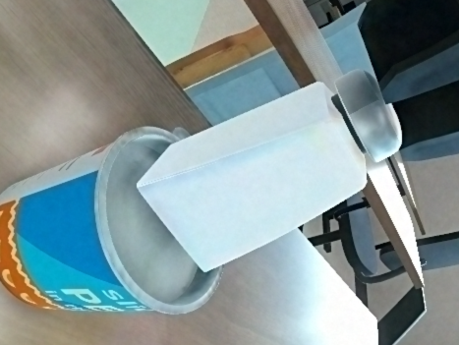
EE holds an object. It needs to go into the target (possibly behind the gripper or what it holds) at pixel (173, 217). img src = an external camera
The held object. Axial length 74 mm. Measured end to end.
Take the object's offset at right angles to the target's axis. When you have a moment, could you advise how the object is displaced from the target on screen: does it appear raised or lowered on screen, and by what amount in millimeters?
Raised, 3.4 mm
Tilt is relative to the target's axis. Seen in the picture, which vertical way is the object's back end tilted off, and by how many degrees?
Up, 6°
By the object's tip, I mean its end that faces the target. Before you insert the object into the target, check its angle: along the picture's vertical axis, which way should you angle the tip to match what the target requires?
Up
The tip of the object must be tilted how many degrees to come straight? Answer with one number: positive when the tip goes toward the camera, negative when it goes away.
-3°
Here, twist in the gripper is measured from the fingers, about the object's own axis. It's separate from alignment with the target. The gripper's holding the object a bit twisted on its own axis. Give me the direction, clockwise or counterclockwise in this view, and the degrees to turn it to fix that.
Counterclockwise, 33°
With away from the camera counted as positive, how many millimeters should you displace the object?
-1.6 mm
